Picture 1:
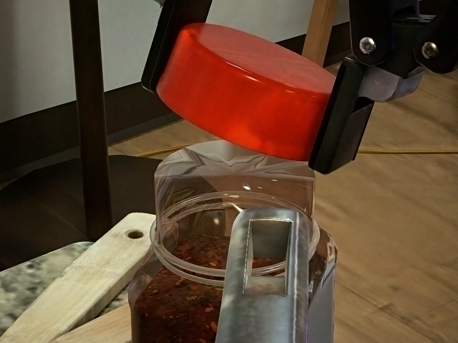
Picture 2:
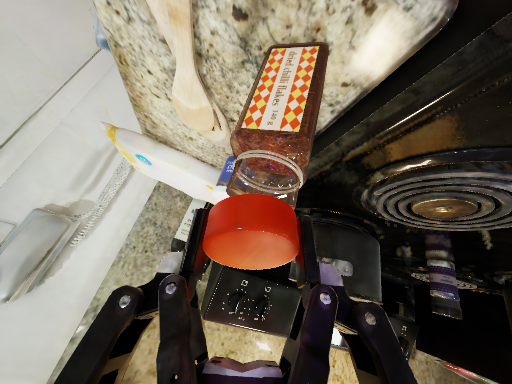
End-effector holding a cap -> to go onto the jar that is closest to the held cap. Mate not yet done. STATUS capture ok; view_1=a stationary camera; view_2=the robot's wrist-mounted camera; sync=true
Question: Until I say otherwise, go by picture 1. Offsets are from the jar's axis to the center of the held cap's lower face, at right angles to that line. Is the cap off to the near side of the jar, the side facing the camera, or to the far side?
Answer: far
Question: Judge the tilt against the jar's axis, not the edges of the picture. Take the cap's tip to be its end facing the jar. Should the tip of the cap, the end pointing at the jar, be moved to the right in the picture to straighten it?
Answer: Yes
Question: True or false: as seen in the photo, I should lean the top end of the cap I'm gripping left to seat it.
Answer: True
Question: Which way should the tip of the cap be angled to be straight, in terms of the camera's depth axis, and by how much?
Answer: Away from the camera, 10°
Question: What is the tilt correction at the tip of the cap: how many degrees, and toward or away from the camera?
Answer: 10° away from the camera
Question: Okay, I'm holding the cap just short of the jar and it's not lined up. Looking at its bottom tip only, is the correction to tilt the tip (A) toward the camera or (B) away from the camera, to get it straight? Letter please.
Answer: B
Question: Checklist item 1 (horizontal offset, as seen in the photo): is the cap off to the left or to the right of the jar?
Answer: Right
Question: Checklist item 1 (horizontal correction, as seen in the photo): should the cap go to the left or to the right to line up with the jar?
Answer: Left
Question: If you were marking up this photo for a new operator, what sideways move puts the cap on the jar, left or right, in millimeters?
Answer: Left, 1.8 mm
